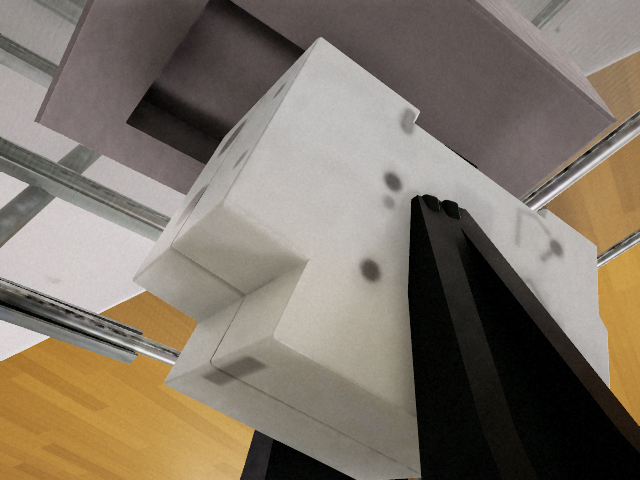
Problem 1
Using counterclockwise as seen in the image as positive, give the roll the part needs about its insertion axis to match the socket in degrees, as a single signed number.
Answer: -2
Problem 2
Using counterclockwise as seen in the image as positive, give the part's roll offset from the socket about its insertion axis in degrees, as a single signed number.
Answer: 2
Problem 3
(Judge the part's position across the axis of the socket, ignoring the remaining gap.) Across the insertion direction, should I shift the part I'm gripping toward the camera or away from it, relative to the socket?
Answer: I should shift it away from the camera.
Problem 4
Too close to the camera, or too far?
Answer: Too close.
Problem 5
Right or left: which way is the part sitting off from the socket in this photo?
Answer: right
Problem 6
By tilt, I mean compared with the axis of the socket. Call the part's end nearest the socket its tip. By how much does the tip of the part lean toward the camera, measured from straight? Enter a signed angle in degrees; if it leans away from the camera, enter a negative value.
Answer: 7°
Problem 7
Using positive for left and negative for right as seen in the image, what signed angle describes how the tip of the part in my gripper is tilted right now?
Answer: -17°
